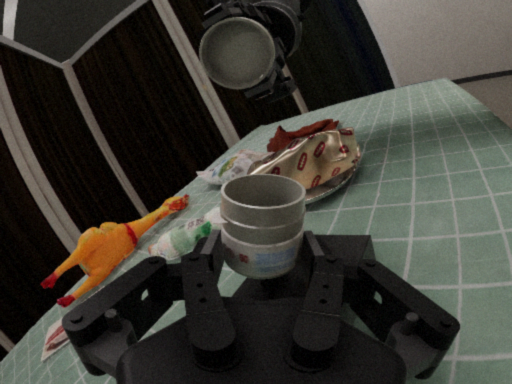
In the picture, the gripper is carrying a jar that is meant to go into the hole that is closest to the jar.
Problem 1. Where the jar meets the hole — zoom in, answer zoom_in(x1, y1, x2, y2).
zoom_in(170, 170, 360, 360)
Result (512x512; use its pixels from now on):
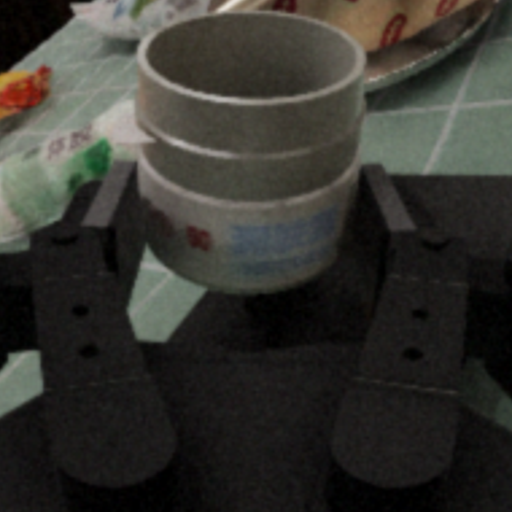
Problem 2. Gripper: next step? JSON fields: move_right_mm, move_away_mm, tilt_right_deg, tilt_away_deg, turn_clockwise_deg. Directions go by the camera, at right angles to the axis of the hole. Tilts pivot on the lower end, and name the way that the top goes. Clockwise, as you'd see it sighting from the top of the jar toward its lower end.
{"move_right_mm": 14.2, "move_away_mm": -5.0, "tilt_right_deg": -24, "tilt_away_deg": 8, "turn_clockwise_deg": 0}
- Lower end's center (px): (246, 229)
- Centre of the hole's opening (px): (338, 275)
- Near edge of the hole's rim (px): (378, 339)
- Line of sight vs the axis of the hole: 49°
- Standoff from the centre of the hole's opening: 21.8 mm
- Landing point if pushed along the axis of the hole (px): (282, 290)
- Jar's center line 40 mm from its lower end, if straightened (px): (167, 90)
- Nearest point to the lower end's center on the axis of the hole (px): (306, 211)
